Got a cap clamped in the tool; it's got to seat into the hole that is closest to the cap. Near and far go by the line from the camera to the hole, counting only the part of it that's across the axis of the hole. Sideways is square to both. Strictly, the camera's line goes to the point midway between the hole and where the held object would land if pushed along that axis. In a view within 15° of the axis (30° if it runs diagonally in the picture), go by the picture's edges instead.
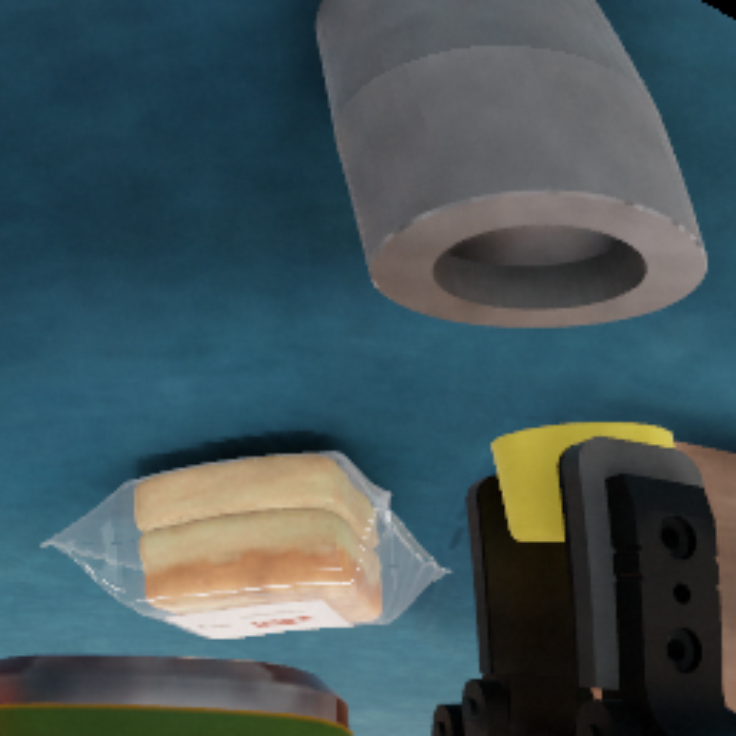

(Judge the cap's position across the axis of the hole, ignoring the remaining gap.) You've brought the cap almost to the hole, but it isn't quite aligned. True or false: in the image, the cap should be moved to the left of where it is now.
True
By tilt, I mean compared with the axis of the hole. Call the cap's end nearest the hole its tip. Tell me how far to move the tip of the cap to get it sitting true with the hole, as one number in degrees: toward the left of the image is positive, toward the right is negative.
-2.9°
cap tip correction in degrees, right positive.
2.9
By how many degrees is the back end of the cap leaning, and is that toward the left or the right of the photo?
2.9°, toward the right.
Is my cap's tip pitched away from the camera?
No.
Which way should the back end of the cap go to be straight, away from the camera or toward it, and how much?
Toward the camera, 5.7 degrees.
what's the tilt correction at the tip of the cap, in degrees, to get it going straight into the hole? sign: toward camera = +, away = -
-5.7°
